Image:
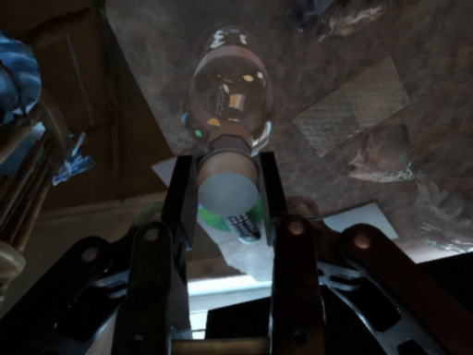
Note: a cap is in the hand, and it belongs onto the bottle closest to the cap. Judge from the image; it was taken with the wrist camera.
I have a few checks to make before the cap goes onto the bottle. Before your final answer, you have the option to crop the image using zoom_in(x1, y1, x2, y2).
zoom_in(180, 120, 280, 220)
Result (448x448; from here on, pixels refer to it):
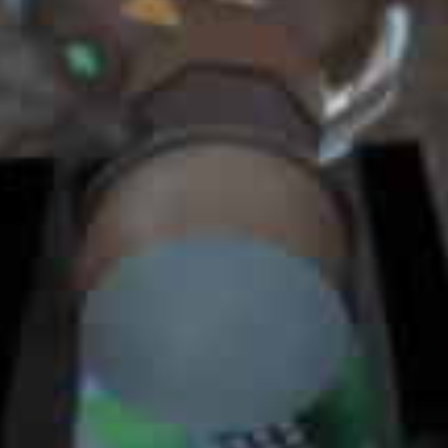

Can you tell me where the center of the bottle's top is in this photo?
(220, 149)

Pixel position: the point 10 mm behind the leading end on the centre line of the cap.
(216, 304)

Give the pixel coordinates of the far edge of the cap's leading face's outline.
(215, 344)

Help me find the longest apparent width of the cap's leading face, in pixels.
280

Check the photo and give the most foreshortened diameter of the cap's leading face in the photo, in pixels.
220

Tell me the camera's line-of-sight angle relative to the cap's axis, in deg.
38

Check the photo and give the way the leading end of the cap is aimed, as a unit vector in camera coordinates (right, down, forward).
[0.00, -0.63, 0.78]

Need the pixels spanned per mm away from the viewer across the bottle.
7.1

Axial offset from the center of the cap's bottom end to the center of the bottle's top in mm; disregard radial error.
13.3 mm

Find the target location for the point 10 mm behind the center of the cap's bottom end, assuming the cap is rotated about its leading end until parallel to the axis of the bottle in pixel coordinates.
(216, 306)

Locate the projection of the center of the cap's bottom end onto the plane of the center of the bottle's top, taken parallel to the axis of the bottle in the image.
(220, 171)

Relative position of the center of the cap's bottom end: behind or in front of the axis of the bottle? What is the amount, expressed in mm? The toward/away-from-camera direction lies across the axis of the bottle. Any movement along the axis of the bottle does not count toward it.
3.2 mm behind

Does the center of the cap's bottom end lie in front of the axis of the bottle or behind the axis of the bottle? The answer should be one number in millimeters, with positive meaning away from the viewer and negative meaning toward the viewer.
3.2
